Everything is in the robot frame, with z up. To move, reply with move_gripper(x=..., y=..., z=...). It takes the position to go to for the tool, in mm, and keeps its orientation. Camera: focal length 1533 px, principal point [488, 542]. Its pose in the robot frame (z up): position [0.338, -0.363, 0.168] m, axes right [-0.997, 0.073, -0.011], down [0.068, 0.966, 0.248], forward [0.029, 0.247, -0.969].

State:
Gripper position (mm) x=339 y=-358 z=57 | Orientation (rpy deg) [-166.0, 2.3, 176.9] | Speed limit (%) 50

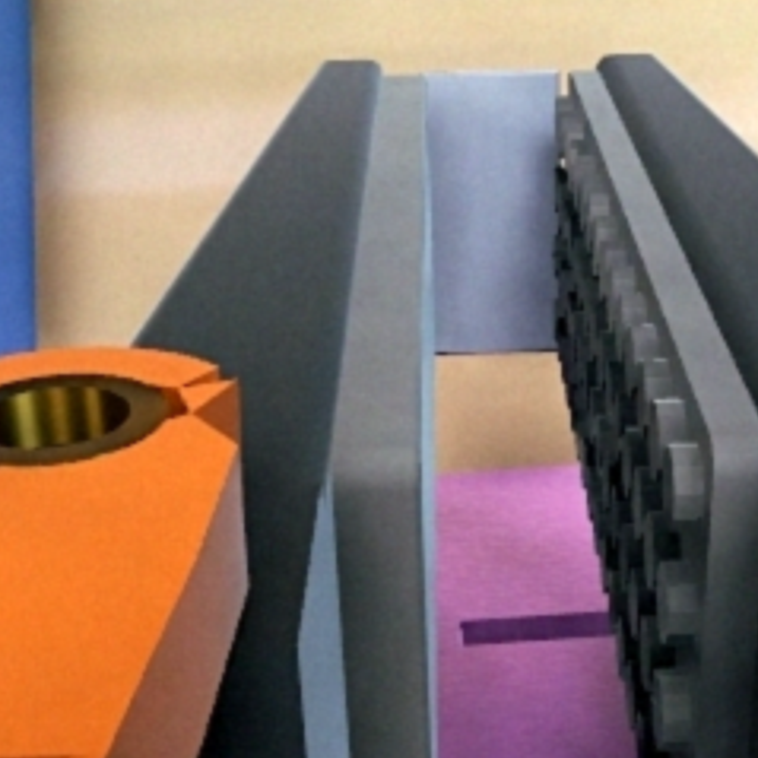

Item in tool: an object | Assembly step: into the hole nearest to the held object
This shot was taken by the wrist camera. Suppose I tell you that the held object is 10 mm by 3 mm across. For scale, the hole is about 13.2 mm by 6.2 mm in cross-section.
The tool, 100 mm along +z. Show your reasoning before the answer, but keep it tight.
Now at x=339 y=-358 z=57
Move by x=0 y=0 z=100
x: 339 + 0 = 339
y: -358 + 0 = -358
z: 57 + 100 = 157
Final answer: move_gripper(x=339, y=-358, z=157)
